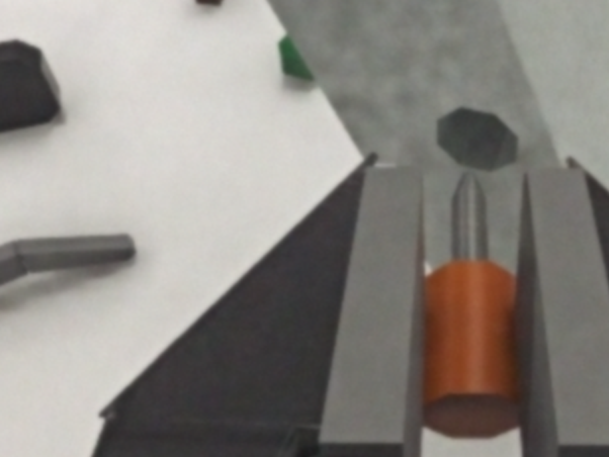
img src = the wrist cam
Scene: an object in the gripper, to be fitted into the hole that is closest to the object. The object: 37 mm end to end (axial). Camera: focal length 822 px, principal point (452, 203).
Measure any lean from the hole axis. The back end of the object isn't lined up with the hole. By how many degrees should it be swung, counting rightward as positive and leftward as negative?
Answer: -16°

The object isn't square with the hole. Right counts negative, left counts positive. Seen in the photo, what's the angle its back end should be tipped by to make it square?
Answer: 16°

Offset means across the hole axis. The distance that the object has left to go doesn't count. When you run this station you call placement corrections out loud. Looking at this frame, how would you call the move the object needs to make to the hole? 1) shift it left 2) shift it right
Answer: 1

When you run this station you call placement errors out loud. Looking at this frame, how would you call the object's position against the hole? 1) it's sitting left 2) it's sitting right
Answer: 2

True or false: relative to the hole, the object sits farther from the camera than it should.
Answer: False
